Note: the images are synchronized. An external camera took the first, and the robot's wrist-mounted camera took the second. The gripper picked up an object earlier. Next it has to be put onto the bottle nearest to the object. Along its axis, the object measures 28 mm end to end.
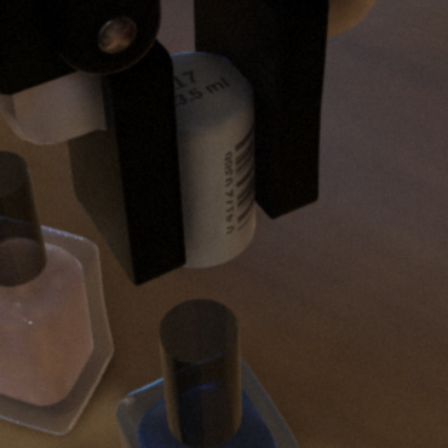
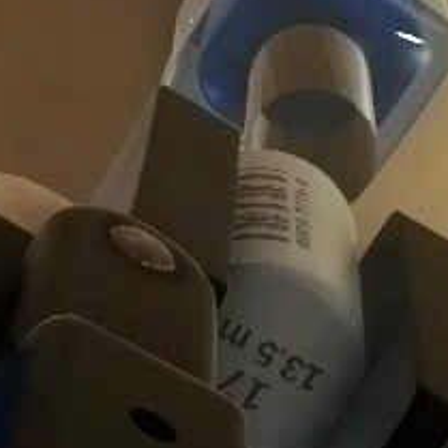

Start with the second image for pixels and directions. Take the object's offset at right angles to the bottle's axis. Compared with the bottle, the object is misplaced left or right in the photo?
Left

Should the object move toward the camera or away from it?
toward

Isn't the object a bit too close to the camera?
No
